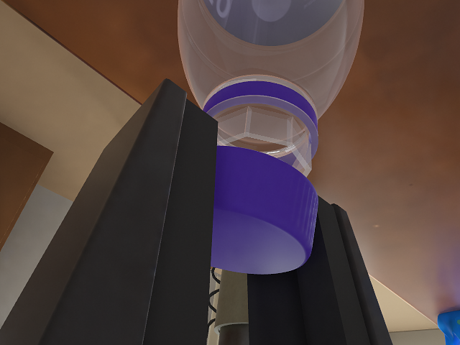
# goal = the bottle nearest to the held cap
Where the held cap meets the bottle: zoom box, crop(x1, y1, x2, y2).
crop(90, 30, 360, 300)
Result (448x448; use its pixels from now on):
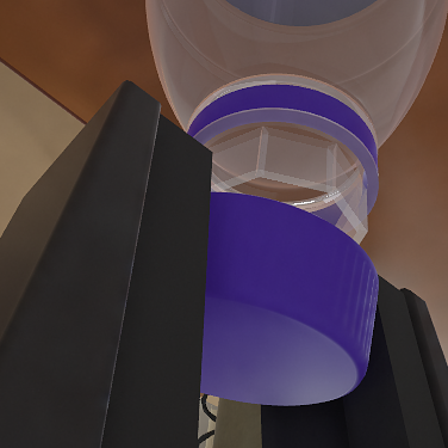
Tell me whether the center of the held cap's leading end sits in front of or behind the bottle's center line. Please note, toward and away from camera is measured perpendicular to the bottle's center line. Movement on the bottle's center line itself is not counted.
in front
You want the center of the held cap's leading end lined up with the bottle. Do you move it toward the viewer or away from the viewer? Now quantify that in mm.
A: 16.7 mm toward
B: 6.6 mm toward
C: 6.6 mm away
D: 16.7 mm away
C
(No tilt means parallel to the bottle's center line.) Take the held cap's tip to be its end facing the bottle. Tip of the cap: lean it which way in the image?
Left
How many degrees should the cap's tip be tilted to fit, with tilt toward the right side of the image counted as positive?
-5°
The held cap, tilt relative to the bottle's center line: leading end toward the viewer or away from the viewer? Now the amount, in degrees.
3 degrees toward
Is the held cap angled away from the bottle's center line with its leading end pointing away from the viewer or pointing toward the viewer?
toward
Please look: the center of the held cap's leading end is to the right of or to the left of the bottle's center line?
left
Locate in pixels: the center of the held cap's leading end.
(246, 272)
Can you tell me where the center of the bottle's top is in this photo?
(272, 233)
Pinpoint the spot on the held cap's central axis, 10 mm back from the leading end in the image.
(231, 344)
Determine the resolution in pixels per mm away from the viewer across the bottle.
4.1
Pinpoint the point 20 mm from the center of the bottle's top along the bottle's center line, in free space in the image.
(260, 358)
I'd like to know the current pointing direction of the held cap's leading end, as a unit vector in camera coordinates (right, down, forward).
[0.20, -0.82, 0.54]
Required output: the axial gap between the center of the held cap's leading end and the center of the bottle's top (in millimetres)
11.5
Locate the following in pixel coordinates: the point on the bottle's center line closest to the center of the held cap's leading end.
(265, 300)
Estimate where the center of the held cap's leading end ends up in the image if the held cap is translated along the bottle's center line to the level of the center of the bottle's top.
(255, 203)
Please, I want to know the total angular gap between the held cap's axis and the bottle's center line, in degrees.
6
